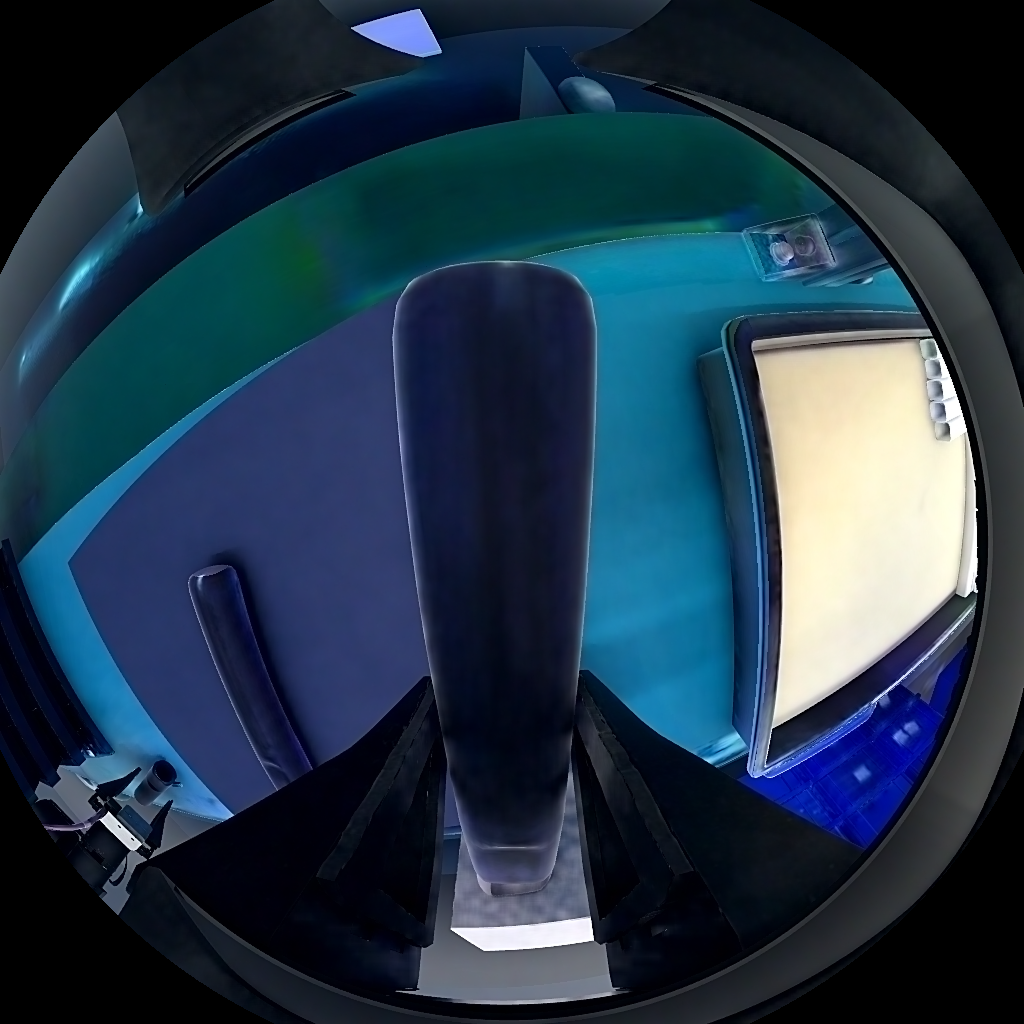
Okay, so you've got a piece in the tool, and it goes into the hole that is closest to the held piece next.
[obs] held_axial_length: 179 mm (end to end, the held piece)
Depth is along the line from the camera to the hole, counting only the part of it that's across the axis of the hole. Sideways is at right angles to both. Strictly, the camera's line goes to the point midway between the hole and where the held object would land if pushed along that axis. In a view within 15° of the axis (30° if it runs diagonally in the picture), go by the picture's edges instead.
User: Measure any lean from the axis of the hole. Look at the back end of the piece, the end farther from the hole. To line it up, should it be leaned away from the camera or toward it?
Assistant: Away
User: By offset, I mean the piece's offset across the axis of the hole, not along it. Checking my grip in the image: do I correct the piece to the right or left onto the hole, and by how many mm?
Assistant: Left, 3.0 mm
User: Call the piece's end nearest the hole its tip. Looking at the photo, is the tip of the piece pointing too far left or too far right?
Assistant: It's pointing too far left.
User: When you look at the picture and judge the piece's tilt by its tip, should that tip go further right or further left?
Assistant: The tip should go further right.
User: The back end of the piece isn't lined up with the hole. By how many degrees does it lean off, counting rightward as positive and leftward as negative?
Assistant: +10°
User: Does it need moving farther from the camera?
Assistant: Yes.
